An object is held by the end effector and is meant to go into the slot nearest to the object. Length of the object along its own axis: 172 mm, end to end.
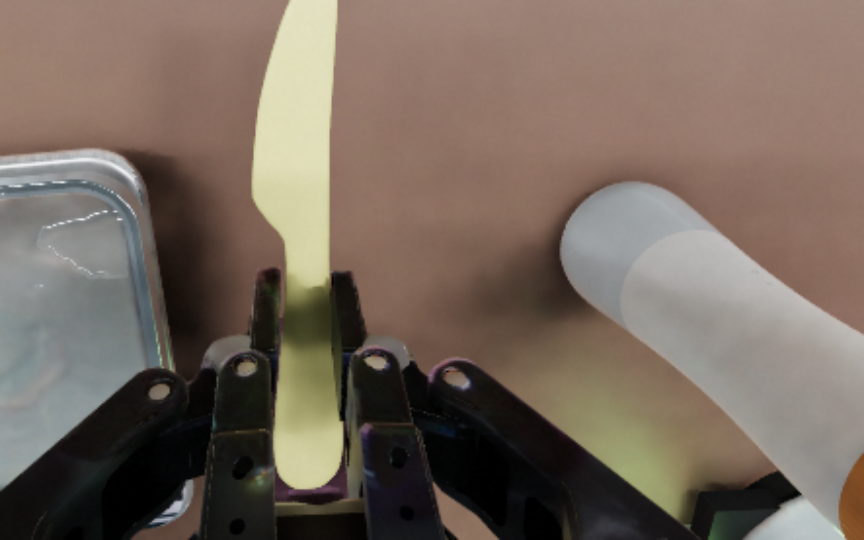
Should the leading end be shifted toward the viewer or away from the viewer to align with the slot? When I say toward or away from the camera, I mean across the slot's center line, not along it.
toward

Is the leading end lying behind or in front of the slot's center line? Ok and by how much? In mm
behind, 3.7 mm
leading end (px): (308, 486)
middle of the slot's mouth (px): (308, 497)
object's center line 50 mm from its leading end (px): (309, 359)

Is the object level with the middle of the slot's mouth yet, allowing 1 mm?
yes
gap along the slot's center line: 0.1 mm
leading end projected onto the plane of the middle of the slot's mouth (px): (308, 487)
